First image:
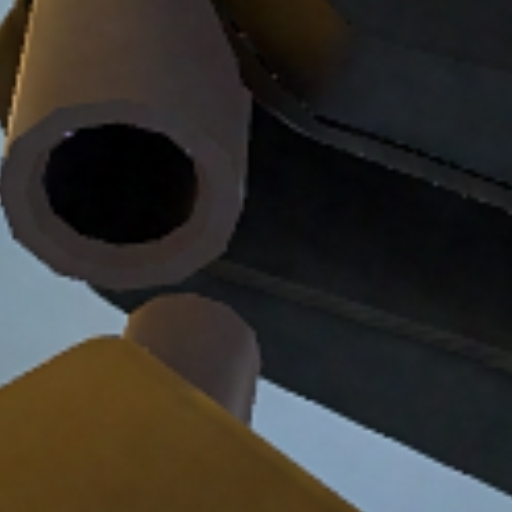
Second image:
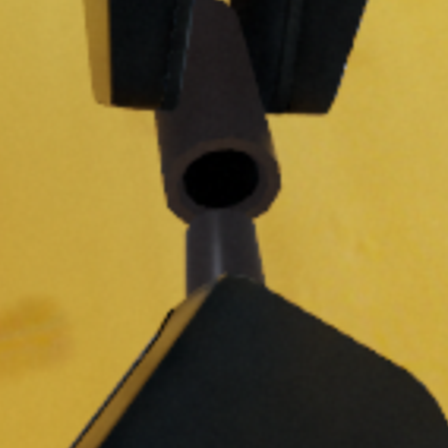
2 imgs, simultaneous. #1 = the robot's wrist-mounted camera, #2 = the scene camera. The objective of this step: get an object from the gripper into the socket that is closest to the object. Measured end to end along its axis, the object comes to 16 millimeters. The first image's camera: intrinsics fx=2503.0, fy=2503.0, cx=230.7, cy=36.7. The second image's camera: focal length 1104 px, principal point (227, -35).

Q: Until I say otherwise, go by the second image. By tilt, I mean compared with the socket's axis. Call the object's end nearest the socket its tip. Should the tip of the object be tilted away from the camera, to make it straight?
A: Yes
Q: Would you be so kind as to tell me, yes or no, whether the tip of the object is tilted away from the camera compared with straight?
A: No
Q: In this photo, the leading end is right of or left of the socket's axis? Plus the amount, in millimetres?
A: left, 0.7 mm
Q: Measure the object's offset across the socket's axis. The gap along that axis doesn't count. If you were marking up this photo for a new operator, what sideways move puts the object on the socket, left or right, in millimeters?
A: Right, 0.7 mm
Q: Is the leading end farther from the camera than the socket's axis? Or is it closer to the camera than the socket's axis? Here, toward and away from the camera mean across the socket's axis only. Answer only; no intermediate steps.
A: closer
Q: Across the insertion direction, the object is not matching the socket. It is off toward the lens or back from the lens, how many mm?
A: Toward the lens, 2.9 mm.
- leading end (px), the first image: (190, 351)
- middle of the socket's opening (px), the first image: (119, 196)
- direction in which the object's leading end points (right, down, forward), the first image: [0.16, -0.48, 0.86]
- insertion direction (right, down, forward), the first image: [0.05, -0.56, 0.83]
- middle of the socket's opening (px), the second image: (223, 184)
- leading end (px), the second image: (220, 232)
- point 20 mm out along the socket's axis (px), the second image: (261, 426)
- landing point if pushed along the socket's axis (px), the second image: (209, 154)
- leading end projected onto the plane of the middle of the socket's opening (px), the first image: (204, 204)
